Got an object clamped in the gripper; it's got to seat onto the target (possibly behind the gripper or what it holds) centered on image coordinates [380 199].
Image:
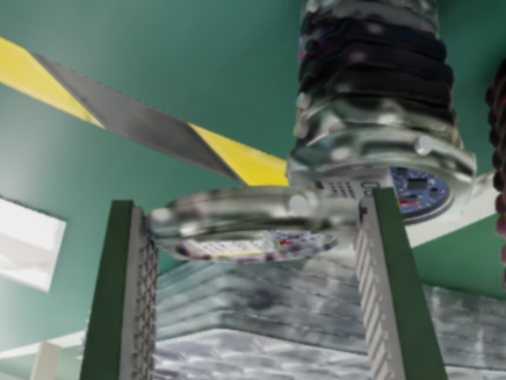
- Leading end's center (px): (255, 209)
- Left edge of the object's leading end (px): (164, 212)
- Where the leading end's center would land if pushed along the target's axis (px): (260, 173)
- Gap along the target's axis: 9.4 mm
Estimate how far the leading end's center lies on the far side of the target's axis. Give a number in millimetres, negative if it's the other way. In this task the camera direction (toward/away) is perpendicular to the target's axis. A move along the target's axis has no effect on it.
-8.8
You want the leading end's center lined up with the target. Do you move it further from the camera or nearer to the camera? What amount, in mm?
8.8 mm further
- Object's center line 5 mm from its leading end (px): (256, 229)
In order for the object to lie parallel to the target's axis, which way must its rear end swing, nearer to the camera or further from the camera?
Nearer
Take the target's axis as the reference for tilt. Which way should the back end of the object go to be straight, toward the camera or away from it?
Toward the camera, by 9°.
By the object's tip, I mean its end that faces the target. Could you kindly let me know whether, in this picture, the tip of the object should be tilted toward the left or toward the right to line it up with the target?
The tip should be tilted toward the right.
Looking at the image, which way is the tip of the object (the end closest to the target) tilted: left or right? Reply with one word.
left
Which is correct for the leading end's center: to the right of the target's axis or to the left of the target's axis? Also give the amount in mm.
29.9 mm left
